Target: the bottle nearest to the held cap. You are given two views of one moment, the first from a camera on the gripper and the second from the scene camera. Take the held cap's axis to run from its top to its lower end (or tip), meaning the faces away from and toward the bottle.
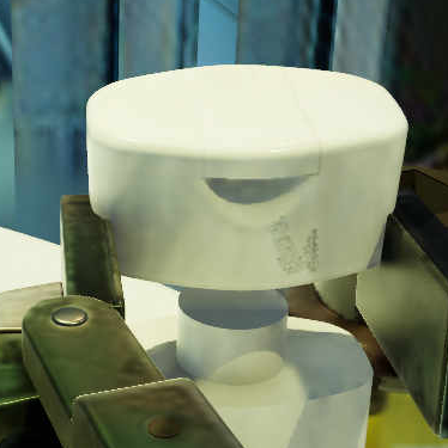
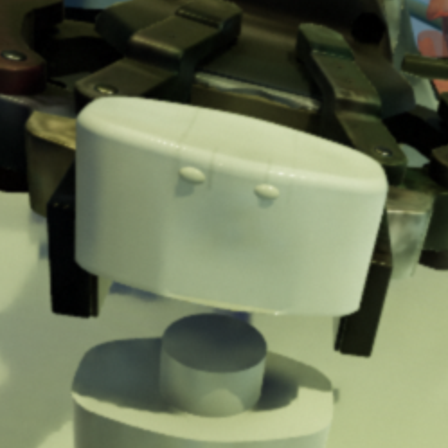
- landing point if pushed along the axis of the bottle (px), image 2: (220, 333)
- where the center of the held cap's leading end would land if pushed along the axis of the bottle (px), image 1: (232, 309)
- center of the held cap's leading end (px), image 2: (227, 271)
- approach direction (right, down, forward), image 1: [0.02, 0.94, 0.34]
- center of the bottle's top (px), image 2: (215, 341)
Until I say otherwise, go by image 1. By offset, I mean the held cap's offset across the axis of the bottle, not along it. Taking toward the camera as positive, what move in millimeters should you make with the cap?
-2.7 mm
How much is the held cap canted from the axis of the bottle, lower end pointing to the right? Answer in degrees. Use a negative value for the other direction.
-1
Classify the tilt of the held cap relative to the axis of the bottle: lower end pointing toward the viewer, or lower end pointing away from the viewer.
away
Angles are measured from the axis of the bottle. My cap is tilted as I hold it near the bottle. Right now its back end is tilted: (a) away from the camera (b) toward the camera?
b
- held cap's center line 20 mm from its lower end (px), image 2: (241, 157)
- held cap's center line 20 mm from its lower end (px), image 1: (242, 123)
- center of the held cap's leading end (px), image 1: (235, 234)
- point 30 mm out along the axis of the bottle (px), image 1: (239, 130)
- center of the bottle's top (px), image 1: (232, 301)
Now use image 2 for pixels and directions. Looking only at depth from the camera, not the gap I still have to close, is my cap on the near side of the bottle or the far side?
It's on the far side.
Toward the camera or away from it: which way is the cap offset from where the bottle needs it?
Away
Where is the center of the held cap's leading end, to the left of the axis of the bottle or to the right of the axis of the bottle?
right
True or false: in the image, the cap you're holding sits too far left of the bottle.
False
